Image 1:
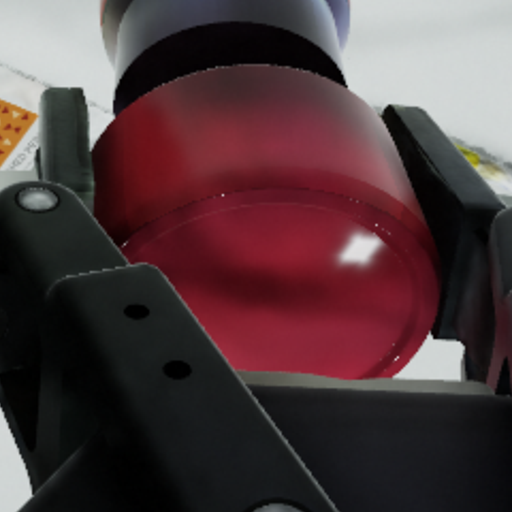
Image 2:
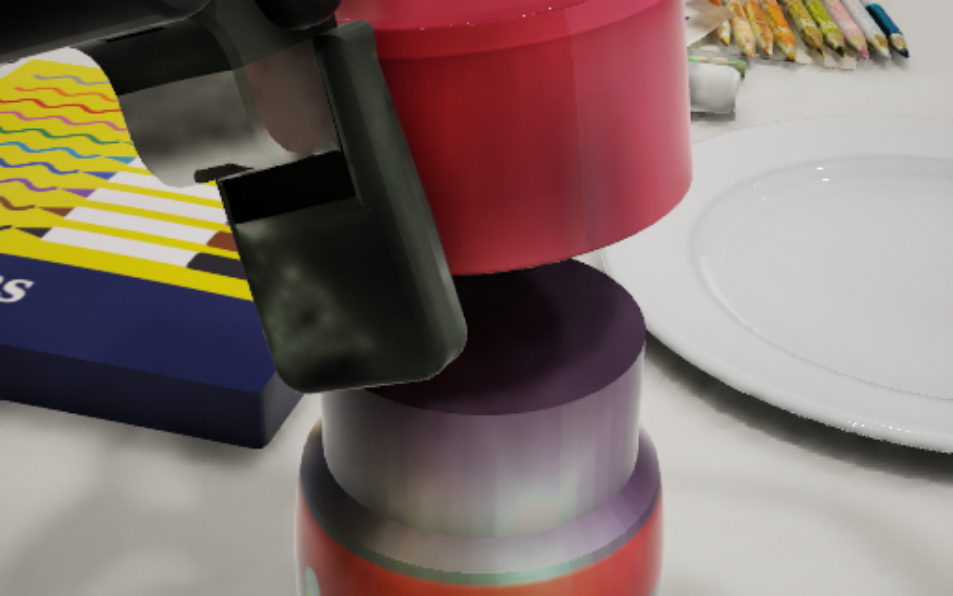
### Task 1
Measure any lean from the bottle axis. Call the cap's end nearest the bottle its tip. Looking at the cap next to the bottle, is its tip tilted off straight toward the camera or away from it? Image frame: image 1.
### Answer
Its tip is tilted off away from the camera.

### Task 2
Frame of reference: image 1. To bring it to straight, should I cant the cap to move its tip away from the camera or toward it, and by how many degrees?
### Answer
Tip toward the camera, 8°

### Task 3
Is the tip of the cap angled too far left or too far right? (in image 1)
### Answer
Too far left
